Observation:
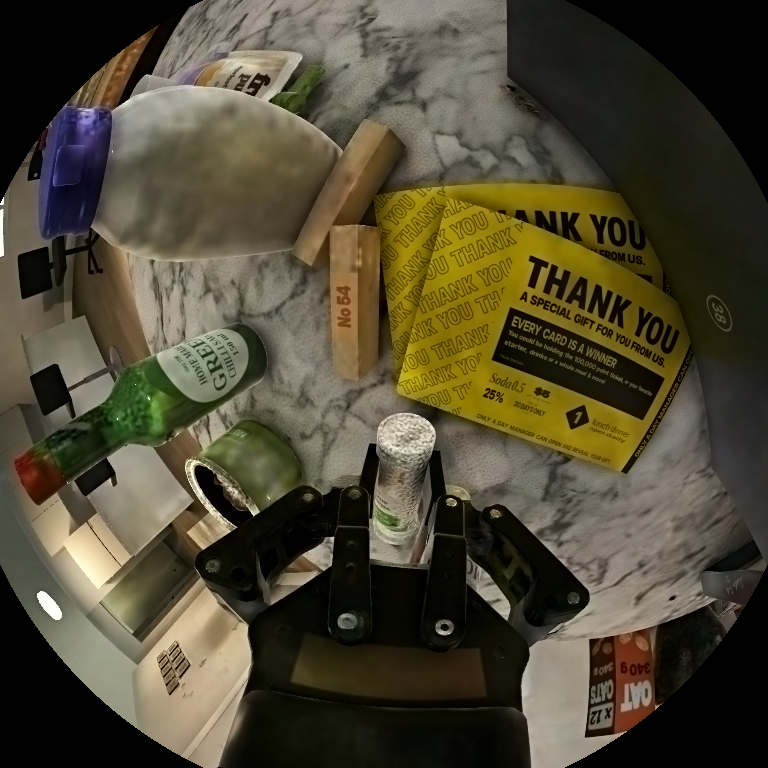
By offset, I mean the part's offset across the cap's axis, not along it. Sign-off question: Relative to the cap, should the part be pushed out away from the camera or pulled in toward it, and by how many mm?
Out away from the camera, 2.8 mm
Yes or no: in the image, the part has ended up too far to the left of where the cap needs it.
Yes
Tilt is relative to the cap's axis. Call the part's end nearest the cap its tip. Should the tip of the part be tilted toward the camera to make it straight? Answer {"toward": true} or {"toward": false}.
{"toward": true}
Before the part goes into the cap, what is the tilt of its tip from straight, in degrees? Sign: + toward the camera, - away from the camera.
-11°
